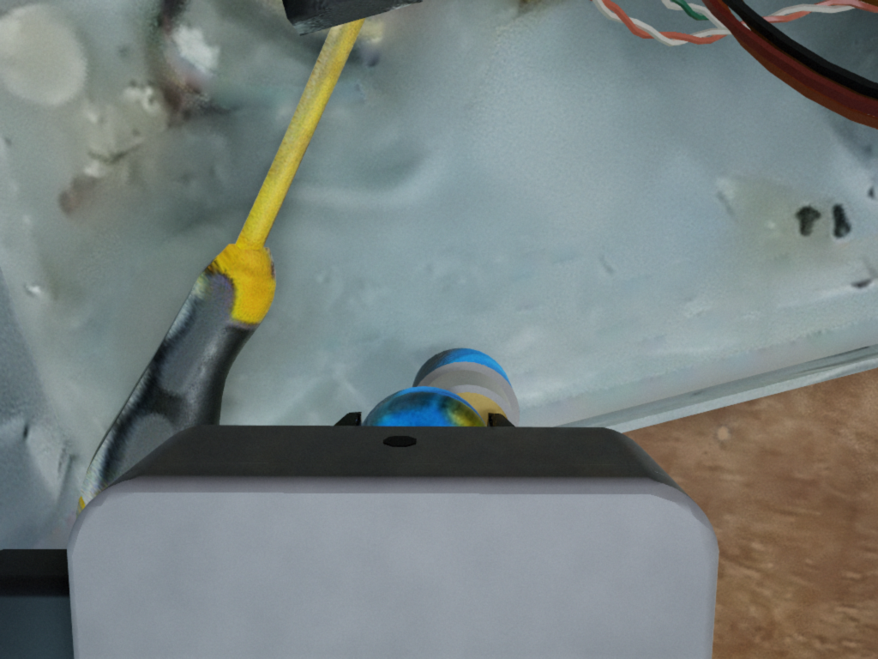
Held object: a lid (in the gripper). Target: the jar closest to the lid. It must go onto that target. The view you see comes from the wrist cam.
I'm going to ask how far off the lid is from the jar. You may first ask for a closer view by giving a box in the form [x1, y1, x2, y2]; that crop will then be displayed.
[290, 230, 650, 590]
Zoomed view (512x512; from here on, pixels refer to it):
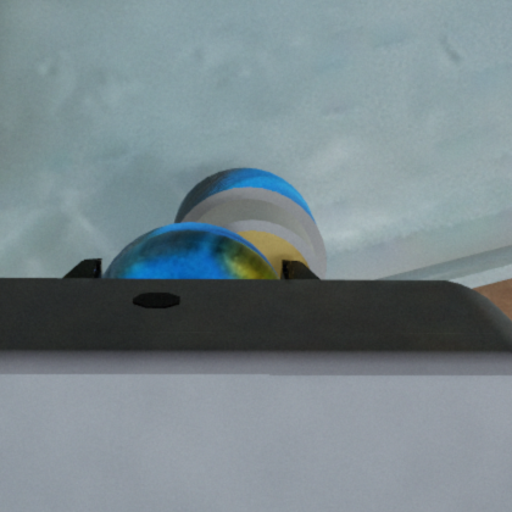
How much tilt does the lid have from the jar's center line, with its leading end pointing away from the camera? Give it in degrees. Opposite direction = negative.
9.1
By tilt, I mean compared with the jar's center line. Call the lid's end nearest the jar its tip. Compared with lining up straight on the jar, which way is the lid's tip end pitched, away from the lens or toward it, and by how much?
Away from the lens, 9.1°
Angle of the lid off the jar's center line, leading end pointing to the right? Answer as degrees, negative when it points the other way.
-1.2
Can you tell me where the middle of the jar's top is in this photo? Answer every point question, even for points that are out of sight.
(251, 291)
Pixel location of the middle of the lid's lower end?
(190, 318)
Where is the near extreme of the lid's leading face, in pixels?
(185, 221)
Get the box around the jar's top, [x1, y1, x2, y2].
[177, 220, 324, 361]
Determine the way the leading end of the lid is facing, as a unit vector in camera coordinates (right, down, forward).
[-0.02, -0.01, 1.00]
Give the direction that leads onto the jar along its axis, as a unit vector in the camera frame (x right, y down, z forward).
[-0.01, -0.17, 0.99]
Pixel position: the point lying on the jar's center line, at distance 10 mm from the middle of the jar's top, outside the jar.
(253, 310)
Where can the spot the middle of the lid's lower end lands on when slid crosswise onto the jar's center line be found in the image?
(254, 313)
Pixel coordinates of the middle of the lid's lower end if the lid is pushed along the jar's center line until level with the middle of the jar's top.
(191, 297)
